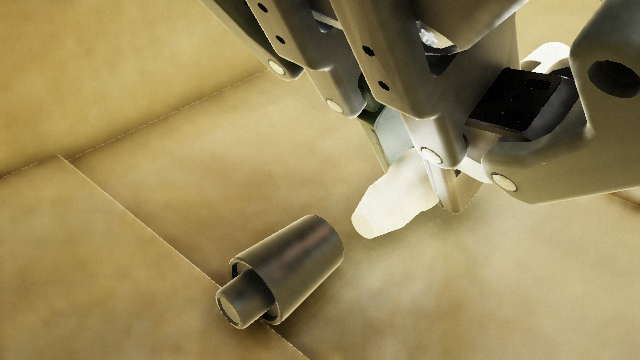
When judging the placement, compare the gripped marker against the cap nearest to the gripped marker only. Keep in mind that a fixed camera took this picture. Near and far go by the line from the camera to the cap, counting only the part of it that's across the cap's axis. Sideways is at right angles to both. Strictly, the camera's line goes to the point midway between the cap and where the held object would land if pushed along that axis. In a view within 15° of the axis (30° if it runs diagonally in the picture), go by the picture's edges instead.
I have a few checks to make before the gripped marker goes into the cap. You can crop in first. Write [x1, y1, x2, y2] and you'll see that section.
[260, 130, 450, 320]
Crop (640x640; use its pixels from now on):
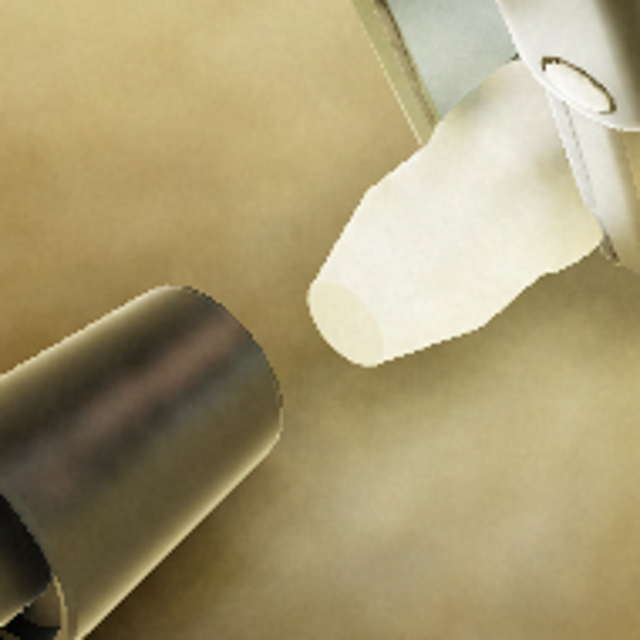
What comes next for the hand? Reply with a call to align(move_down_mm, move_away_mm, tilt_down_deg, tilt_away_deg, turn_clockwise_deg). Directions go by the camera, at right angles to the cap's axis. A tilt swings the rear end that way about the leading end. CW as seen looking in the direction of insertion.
align(-3.6, 0.0, 1, 4, 0)
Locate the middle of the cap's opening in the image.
x=207, y=371
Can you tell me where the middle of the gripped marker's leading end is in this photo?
x=346, y=323
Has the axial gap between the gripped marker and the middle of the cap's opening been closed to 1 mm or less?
no
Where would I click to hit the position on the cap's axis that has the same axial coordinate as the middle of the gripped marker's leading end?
x=317, y=287
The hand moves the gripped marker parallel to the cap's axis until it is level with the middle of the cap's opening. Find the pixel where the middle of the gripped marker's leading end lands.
x=237, y=409
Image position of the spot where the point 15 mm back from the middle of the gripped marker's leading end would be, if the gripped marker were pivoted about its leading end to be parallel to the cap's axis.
x=459, y=233
